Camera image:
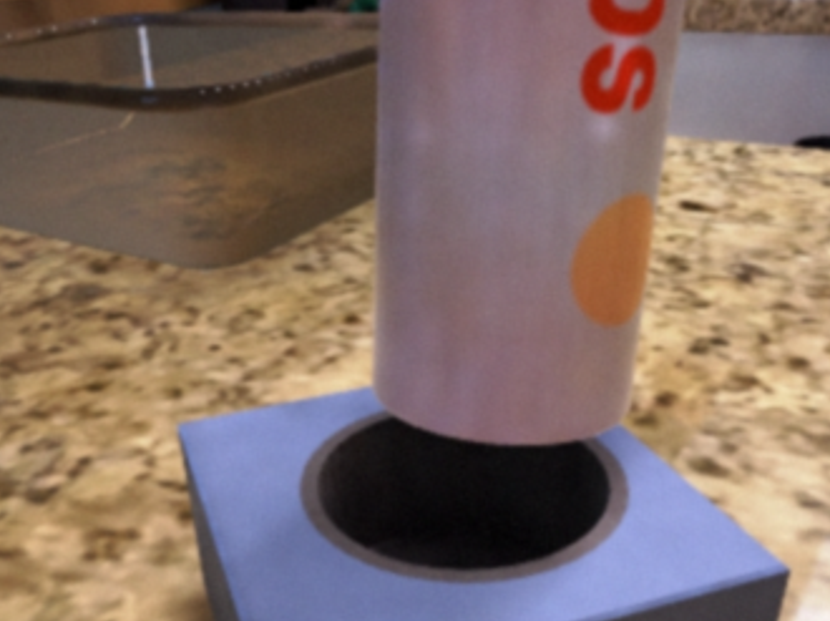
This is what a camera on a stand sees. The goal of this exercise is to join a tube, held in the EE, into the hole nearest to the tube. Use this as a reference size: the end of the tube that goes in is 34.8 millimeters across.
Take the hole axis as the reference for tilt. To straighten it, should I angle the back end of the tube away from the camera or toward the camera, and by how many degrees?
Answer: Toward the camera, 9 degrees
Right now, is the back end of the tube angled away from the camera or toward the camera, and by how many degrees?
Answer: Away from the camera, 9 degrees
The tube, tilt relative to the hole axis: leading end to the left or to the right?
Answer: Left
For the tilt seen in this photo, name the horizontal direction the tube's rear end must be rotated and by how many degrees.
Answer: Left, 3°
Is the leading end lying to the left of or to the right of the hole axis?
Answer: Right
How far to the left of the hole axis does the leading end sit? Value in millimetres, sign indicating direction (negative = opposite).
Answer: -5
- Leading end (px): (498, 399)
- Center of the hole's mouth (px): (461, 477)
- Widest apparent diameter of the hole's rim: 292 px
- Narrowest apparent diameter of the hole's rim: 162 px
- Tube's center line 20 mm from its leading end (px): (511, 252)
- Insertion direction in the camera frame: [0.05, 0.86, 0.51]
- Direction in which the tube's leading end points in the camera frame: [-0.02, 0.92, 0.38]
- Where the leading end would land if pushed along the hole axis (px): (495, 471)
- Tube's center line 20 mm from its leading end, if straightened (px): (503, 259)
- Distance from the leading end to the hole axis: 5 mm
